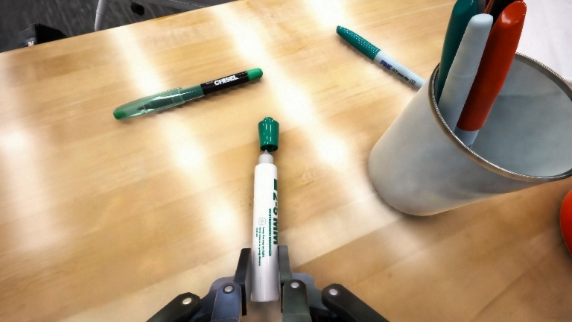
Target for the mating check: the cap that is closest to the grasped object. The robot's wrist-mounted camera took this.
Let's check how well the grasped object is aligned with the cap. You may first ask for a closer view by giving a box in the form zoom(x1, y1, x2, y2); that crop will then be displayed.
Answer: zoom(210, 120, 310, 220)
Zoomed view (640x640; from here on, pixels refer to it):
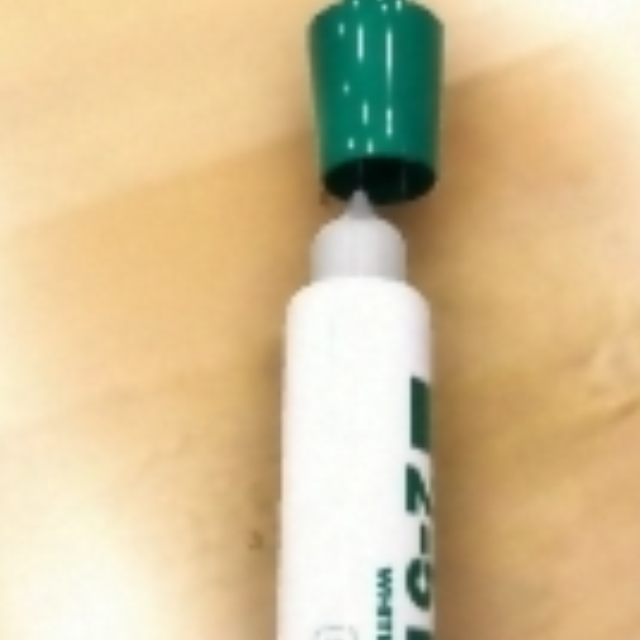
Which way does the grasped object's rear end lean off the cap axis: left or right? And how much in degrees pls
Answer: 1° left
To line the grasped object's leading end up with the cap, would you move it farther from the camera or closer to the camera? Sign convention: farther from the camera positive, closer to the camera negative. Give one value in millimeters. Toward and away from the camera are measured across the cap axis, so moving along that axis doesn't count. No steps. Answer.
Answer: -2
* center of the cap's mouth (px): [379, 181]
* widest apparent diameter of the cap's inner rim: 108 px
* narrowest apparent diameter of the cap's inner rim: 47 px
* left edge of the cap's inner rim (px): [325, 182]
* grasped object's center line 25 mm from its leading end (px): [358, 376]
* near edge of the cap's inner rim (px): [379, 157]
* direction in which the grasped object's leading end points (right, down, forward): [-0.03, -0.92, 0.40]
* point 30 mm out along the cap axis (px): [385, 408]
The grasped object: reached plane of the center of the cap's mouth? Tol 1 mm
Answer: yes
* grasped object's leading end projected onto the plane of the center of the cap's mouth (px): [359, 187]
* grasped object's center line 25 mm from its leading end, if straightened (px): [363, 377]
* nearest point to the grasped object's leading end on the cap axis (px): [379, 185]
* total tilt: 2°
